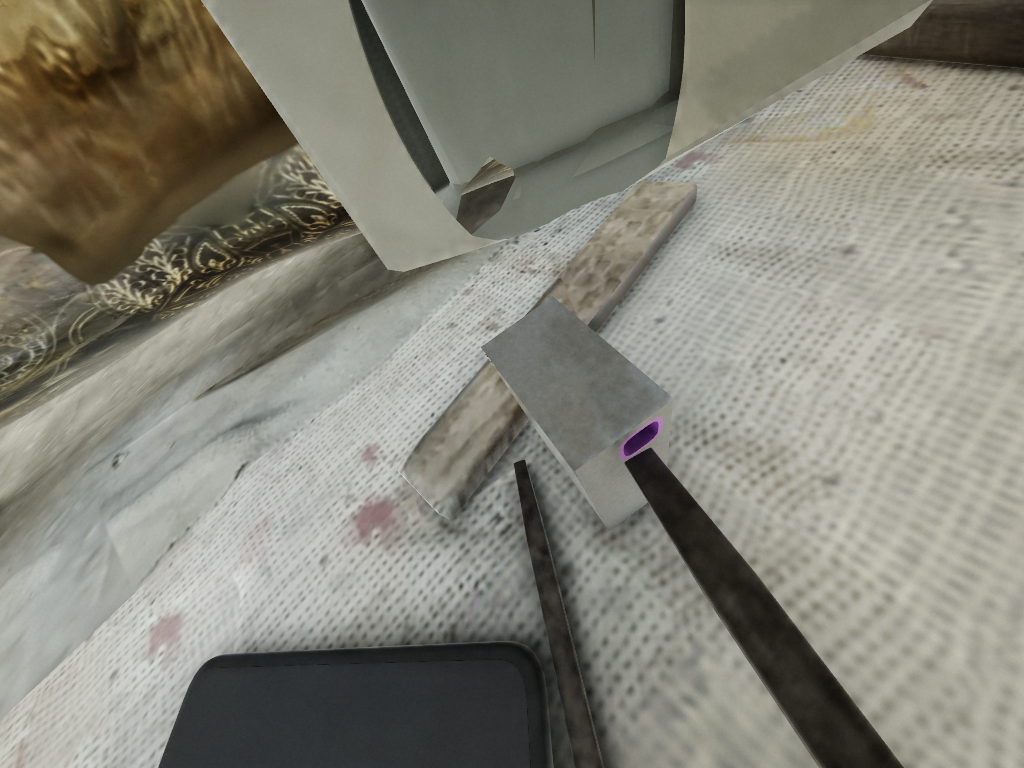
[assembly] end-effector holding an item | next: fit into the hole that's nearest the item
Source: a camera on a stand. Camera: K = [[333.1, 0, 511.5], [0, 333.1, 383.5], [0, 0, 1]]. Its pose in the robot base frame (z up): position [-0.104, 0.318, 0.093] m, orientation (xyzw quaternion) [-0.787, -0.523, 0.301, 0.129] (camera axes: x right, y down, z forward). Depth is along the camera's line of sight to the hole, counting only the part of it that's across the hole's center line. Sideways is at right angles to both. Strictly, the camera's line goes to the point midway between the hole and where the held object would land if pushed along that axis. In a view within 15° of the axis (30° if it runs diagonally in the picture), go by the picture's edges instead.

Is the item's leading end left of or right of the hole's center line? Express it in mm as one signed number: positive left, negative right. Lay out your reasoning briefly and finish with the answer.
Leading end at (637, 455), hole at (641, 439)
Gap along the axis ≈ 2.7 mm
Pushed straight in, it lands at (629, 446)
Its miss has a component of 13.5 px left
Scale that way ≈ 4.52 px/mm
Offset = 13.5 / 4.52 = 3.0 mm
Answer: 3.0
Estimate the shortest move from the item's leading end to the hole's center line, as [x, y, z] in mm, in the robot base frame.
[-0.8, 3.2, -1.0]
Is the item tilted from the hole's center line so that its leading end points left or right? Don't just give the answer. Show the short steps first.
Leading end at (637, 455)
30 mm back along its center line: (745, 606)
If it were straight, that would be at (769, 596)
The difference has a component of 25.5 px left
At about 6.09 px/mm, that's 25.5 / 6.09 = 4.2 mm
Its back end leans asin(4.2 / 30) = 8° that way, so its leading end points right
Answer: Right
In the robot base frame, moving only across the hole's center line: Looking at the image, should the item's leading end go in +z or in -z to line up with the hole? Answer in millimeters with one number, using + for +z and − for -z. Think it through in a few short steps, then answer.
Move right ≈ 3.0 mm, along [-0.23, 0.95, 0.23]
Move away from the camera ≈ 1.8 mm, along [-0.05, 0.22, -0.97]
z: 3.0 × 0.23 + 1.8 × -0.97 = -1.1 mm
Answer: -1.1
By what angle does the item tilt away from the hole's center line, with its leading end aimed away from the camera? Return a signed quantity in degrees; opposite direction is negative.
-5
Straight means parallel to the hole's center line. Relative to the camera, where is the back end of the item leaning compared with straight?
Away from the camera
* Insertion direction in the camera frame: [-0.48, -0.63, 0.62]
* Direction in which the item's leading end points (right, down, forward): [-0.42, -0.75, 0.52]
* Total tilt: 10 degrees
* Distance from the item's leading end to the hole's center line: 3.5 mm
